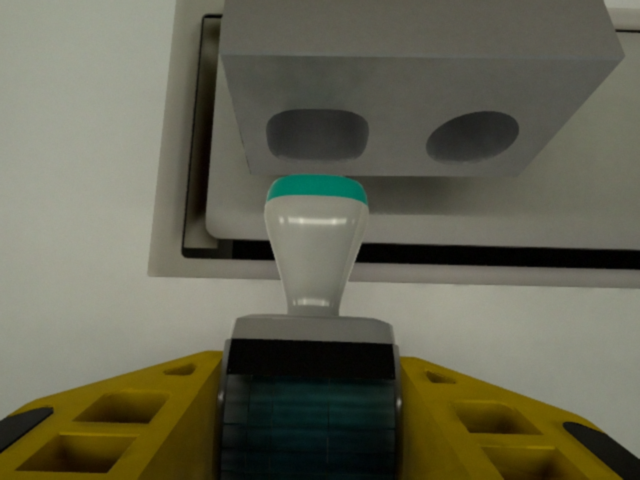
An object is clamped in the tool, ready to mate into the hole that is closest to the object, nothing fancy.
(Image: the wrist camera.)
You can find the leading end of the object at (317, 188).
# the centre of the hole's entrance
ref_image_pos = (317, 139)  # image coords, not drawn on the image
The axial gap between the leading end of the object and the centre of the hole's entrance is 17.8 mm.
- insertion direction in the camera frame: [0.00, -0.92, 0.38]
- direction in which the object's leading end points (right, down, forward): [0.03, -0.92, 0.40]
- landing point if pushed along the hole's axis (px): (317, 135)
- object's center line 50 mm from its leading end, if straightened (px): (318, 378)
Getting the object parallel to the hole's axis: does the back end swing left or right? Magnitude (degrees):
right, 2°
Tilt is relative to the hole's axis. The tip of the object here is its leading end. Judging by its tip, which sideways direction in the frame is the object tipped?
Right
